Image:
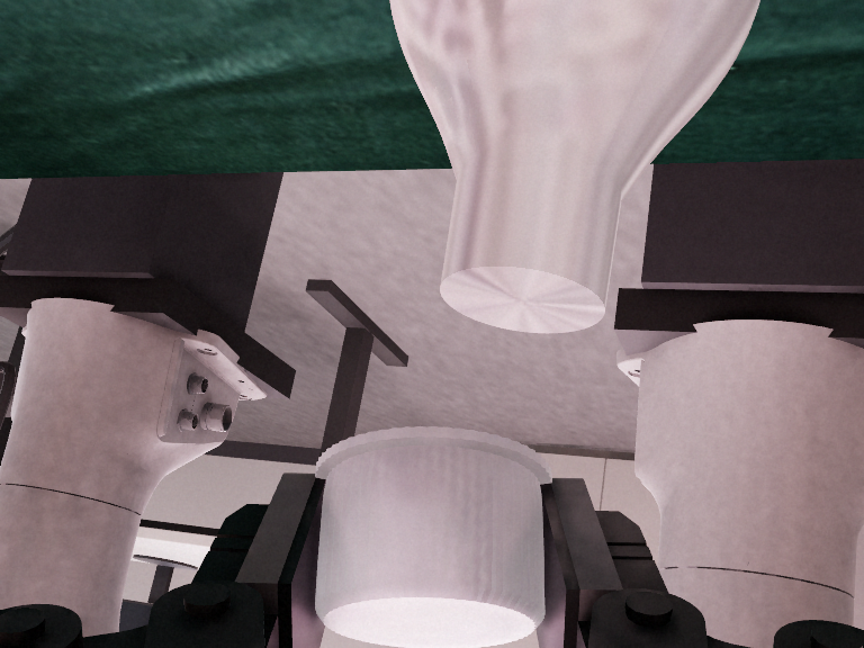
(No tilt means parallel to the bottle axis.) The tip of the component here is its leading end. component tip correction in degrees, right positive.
8
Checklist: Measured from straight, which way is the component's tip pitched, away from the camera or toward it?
The tip is pitched 10° away from the camera.
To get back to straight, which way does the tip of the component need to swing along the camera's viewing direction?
Toward the camera
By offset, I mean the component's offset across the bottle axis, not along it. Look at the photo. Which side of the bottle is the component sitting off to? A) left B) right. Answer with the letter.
A
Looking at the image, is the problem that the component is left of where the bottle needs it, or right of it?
It's left of it.
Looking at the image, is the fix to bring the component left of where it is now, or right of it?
The fix is to bring it right.
